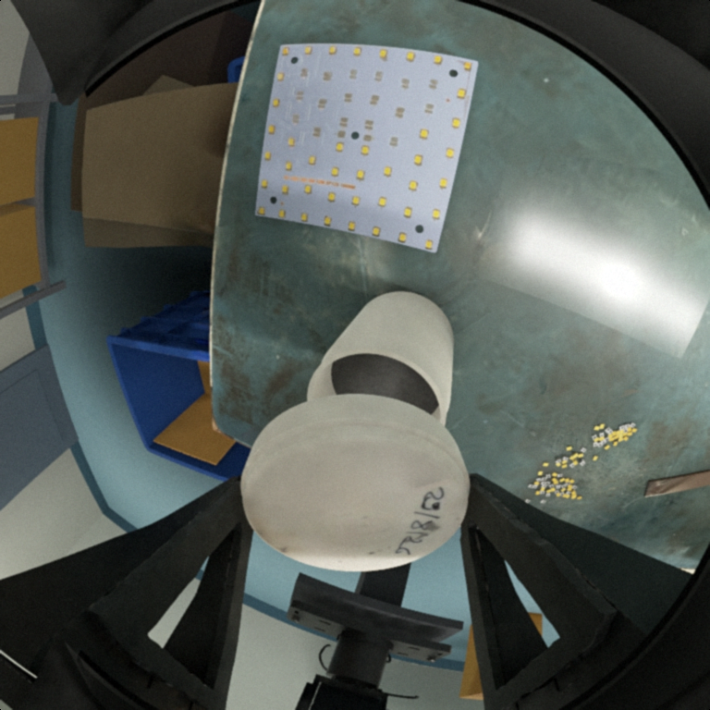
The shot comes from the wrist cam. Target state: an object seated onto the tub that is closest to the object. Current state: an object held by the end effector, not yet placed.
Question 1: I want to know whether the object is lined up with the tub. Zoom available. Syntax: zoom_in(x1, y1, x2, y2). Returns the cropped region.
zoom_in(170, 300, 560, 690)
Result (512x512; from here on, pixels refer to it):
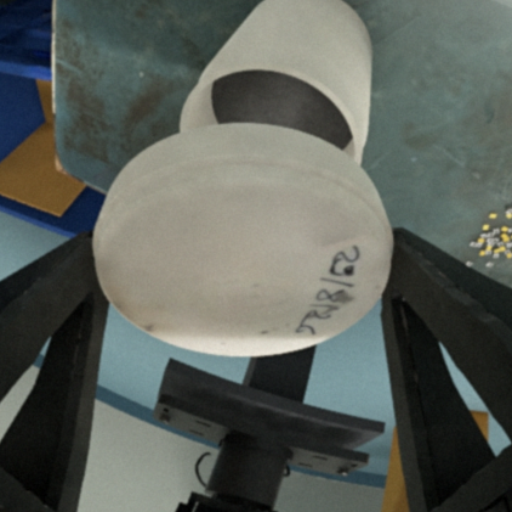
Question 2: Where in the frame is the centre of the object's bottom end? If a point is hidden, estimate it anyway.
(243, 236)
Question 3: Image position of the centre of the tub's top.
(267, 148)
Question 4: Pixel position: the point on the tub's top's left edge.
(180, 113)
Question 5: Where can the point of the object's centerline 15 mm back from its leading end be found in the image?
(242, 289)
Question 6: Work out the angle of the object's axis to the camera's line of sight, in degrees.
48 deg
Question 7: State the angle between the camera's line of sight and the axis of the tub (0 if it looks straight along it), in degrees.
39 deg
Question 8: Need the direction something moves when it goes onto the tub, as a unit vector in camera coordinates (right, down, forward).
[0.28, -0.44, 0.85]
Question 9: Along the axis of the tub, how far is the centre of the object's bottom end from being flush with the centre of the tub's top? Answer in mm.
34 mm
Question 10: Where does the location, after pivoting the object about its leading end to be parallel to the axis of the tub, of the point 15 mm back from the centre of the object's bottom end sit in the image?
(222, 287)
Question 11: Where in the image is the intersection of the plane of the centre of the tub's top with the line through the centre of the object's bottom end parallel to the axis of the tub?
(276, 149)
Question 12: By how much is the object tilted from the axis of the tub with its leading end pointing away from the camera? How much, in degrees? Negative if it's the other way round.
4
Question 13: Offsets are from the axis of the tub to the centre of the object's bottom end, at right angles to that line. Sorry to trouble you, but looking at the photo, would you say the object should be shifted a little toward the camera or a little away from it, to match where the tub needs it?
away
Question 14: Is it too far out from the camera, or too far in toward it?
Too far in toward the camera, 1 mm.
